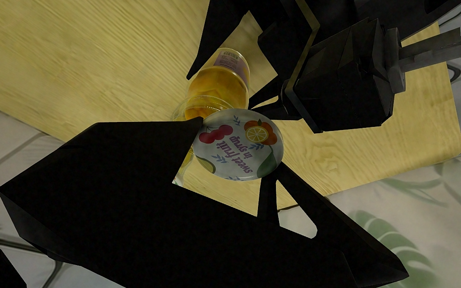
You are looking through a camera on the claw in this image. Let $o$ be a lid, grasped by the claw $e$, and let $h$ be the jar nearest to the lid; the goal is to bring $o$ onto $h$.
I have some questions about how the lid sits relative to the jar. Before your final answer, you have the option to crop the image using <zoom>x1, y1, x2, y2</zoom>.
<zoom>140, 0, 400, 260</zoom>
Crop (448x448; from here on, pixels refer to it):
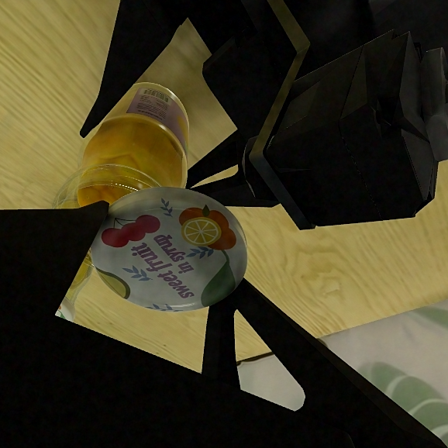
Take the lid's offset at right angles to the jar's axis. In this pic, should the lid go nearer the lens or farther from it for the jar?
Farther
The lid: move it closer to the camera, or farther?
Farther
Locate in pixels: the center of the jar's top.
(112, 234)
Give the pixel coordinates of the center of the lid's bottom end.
(168, 252)
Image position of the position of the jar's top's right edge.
(172, 247)
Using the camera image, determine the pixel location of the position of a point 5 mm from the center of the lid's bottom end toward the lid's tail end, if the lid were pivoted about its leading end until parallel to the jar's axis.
(167, 261)
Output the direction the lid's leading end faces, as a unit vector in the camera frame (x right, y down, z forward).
[0.11, -0.67, 0.73]
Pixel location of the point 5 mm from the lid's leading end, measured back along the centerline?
(167, 261)
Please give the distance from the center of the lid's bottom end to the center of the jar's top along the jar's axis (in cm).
1.0 cm
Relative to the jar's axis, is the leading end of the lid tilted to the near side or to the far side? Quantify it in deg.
Far side, 0.9°
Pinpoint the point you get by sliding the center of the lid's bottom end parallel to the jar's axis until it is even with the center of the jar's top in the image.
(170, 235)
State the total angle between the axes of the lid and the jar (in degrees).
1.3°
